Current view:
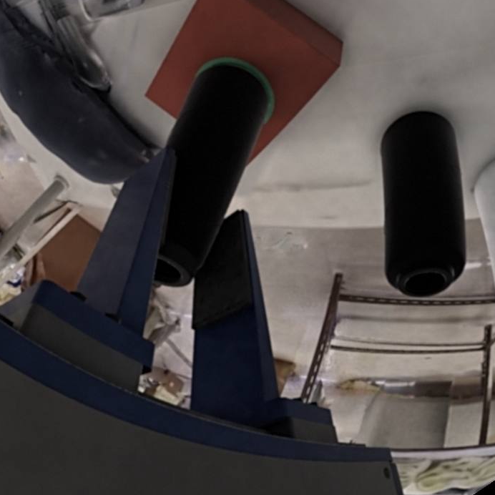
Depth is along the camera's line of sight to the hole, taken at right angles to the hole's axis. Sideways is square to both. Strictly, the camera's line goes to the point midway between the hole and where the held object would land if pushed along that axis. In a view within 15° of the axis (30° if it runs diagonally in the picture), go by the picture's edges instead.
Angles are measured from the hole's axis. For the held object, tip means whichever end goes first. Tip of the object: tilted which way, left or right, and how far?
7° to the left
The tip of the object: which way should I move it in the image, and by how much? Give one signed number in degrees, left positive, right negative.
-7°
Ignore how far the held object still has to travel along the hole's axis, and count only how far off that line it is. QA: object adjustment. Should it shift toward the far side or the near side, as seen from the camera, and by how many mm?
Far side, 7.7 mm
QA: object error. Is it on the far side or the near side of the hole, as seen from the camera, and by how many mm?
Near side, 7.7 mm
